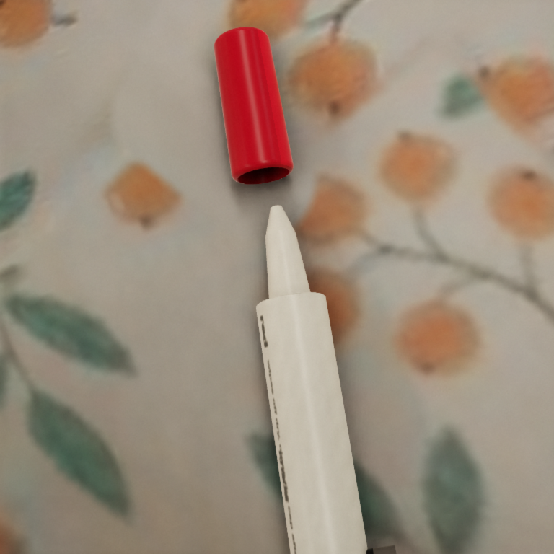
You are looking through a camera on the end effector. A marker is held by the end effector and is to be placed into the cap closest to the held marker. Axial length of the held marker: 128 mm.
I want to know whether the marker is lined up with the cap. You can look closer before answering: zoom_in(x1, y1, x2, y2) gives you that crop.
zoom_in(180, 120, 370, 310)
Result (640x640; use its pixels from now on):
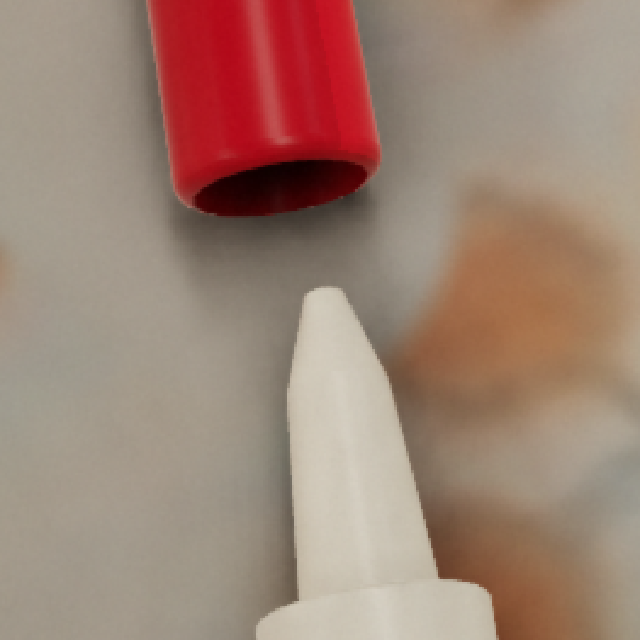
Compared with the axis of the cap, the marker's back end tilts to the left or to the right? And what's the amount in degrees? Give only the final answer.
left, 0.8°
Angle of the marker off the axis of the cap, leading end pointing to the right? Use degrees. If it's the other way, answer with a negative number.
0.8
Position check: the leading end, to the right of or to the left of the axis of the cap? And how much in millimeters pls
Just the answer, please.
right, 1.9 mm
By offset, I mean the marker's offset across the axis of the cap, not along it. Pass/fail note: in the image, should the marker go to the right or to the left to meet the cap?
To the left
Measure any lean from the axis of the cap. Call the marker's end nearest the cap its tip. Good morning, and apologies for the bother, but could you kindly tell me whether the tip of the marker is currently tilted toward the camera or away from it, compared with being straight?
Away
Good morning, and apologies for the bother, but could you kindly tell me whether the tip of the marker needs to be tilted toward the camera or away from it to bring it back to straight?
Toward
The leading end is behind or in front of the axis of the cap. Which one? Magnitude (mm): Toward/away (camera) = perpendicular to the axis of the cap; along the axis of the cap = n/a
behind, 4.2 mm
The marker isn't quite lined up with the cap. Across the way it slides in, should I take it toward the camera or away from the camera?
toward
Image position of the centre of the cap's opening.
[280, 188]
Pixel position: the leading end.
[323, 293]
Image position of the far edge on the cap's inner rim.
[284, 212]
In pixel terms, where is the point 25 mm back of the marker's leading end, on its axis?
[370, 597]
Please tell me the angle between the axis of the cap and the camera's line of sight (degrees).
73.9°
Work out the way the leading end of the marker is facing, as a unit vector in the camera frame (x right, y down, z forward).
[-0.14, -0.95, 0.26]
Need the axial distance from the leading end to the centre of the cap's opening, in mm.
7.7 mm
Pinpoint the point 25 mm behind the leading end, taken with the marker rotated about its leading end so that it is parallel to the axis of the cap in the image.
[375, 604]
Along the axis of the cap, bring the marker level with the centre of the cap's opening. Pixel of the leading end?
[307, 199]
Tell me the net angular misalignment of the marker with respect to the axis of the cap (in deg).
8.4°
